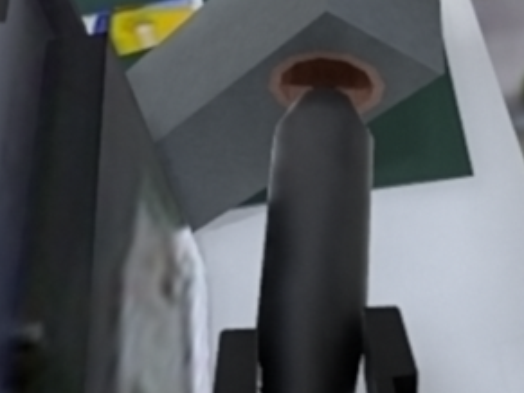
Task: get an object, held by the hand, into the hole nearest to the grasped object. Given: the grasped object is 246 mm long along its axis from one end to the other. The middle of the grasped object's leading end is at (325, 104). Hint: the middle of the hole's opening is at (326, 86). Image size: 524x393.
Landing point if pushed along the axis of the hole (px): (327, 74)
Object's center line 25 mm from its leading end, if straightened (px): (319, 198)
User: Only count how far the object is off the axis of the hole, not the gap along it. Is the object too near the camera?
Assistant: Yes
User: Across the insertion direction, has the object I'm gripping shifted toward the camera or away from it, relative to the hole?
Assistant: It has shifted toward the camera.
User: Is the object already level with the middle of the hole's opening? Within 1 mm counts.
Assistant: No
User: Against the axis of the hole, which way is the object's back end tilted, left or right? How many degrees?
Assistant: 0.1° left
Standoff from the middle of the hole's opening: 8.8 mm
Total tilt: 0.3°
